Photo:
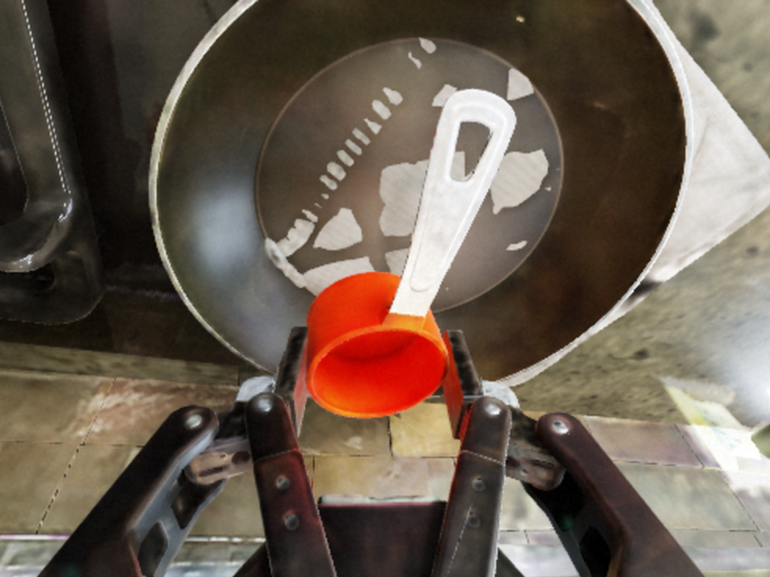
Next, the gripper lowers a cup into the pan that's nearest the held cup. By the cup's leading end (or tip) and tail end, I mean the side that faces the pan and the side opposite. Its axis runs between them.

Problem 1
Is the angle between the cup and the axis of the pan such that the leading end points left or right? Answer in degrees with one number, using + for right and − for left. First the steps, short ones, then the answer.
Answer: Leading end at x=367, y=317
30 mm back along its center line: x=378, y=372
If it were straight, that would be at x=371, y=374
The difference has a component of 7.0 px right
At about 2.67 px/mm, that's 7.0 / 2.67 = 2.6 mm
Its tail end leans asin(2.6 / 30) = 5° that way, so its leading end points left
Final answer: -5
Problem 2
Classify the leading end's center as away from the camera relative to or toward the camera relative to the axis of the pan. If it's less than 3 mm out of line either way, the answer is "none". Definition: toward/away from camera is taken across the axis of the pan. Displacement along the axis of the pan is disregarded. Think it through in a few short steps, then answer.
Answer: Leading end at x=367, y=317, pan at x=422, y=260
Gap along the axis ≈ 7.3 mm
Pushed straight in, it lands at x=367, y=305
Its miss has a component of 36.8 px away from the camera
Scale that way ≈ 1.79 px/mm
Offset = 36.8 / 1.79 = 20.6 mm
Final answer: away
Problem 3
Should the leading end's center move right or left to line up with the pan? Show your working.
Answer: Leading end at x=367, y=317, pan at x=422, y=260
Gap along the axis ≈ 7.3 mm
Pushed straight in, it lands at x=367, y=305
Its miss has a component of 60.9 px left
Scale that way ≈ 2.37 px/mm
Offset = 60.9 / 2.37 = 25.7 mm
Final answer: right
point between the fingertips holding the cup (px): x=375, y=341
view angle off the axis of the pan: 39°
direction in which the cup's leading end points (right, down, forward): [-0.16, -0.66, 0.74]
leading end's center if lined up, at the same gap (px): x=424, y=271
